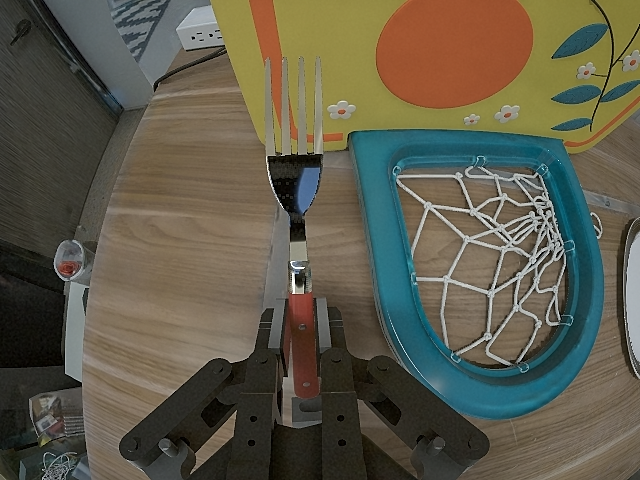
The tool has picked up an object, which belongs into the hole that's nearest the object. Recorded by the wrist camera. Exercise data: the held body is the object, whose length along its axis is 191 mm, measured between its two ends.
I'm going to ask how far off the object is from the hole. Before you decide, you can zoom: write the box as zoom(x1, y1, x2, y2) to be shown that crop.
zoom(260, 330, 360, 430)
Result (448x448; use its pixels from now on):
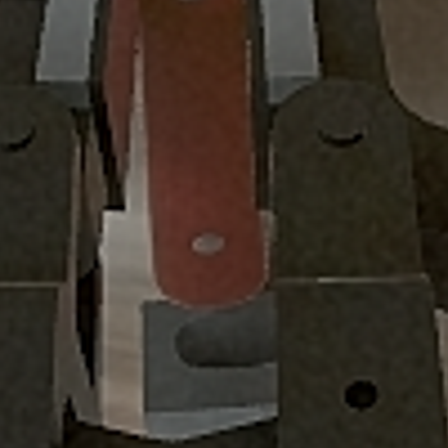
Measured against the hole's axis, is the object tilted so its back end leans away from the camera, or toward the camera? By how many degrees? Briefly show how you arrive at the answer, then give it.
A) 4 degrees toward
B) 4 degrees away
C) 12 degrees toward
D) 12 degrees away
If it were straight, the object would be seen about 41° from end-on
It's seen about 37° from end-on
Its back end leans 41 - 37 = 4° toward the camera, so its leading end points away from the camera
Answer: A
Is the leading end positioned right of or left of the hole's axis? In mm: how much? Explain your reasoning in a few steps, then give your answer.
Leading end at [212, 293], hole at [234, 340]
Gap along the axis ≈ 6.9 mm
Pushed straight in, it lands at [215, 321]
Its miss has a component of 17.1 px left
Scale that way ≈ 6.47 px/mm
Offset = 17.1 / 6.47 = 2.6 mm
Answer: left, 2.6 mm
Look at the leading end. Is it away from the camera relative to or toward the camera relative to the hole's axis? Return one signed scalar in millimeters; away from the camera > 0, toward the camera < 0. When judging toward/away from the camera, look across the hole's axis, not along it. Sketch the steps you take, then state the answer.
Leading end at [212, 293], hole at [234, 340]
Gap along the axis ≈ 6.9 mm
Pushed straight in, it lands at [215, 321]
Its miss has a component of 20.8 px away from the camera
Scale that way ≈ 4.73 px/mm
Offset = 20.8 / 4.73 = 4.4 mm
Answer: 4.4
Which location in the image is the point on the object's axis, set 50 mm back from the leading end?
[195, 64]
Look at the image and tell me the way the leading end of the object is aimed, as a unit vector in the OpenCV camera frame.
[0.01, 0.93, 0.37]
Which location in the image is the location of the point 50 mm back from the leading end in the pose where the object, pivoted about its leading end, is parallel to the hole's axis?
[186, 45]
